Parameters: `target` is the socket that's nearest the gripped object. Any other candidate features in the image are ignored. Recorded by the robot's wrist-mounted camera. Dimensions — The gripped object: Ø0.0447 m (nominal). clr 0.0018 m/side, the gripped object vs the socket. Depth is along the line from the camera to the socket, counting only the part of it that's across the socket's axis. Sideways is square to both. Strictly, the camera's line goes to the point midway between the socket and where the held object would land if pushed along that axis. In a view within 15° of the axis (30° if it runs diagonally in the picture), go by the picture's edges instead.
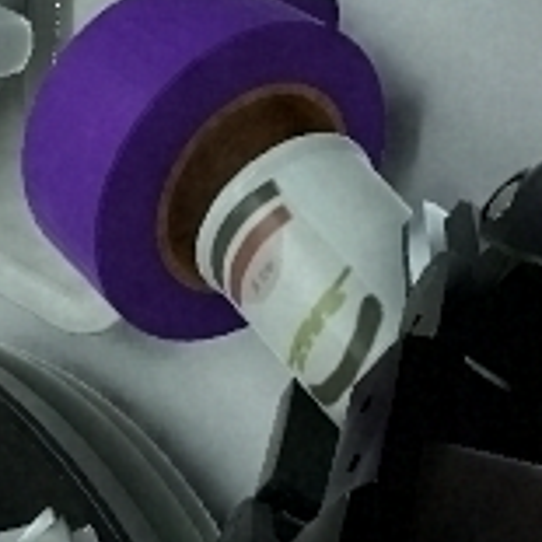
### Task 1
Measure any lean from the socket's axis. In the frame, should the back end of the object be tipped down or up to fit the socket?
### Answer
up
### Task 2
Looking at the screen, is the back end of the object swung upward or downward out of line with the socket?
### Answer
downward
